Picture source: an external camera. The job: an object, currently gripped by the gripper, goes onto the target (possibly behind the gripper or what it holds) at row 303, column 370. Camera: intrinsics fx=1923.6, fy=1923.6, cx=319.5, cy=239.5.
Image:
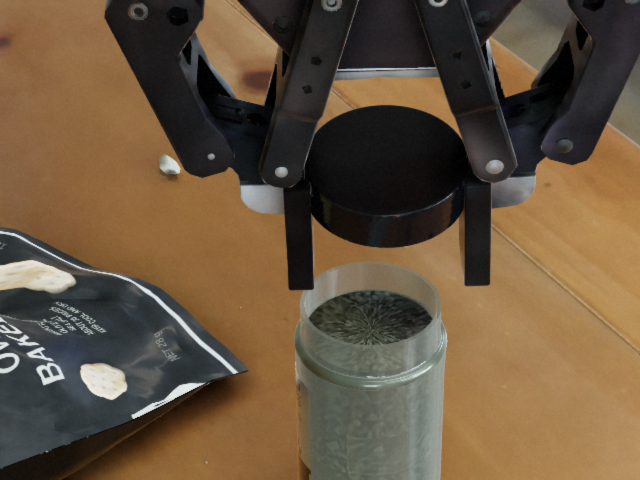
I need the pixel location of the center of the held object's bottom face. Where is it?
(385, 190)
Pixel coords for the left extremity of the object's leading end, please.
(304, 190)
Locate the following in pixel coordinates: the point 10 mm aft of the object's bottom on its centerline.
(386, 164)
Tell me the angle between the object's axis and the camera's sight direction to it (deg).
46°
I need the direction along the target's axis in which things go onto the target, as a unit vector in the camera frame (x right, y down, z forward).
[0.01, 0.81, 0.58]
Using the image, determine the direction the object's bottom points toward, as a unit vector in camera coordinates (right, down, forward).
[0.02, 0.71, 0.71]
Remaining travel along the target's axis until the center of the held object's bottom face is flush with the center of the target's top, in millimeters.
35 mm
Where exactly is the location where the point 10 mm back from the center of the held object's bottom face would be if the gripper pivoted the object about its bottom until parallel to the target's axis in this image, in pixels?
(386, 160)
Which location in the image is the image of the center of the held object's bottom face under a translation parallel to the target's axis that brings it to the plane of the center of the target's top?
(384, 291)
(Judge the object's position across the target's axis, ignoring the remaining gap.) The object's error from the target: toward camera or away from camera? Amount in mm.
Away from camera, 6 mm.
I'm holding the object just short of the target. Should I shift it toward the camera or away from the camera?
I should shift it toward the camera.
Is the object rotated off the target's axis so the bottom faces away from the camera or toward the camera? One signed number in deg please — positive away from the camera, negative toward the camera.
9
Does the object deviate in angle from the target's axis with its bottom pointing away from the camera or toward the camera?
Away
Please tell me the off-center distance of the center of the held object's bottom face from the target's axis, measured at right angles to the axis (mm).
7 mm
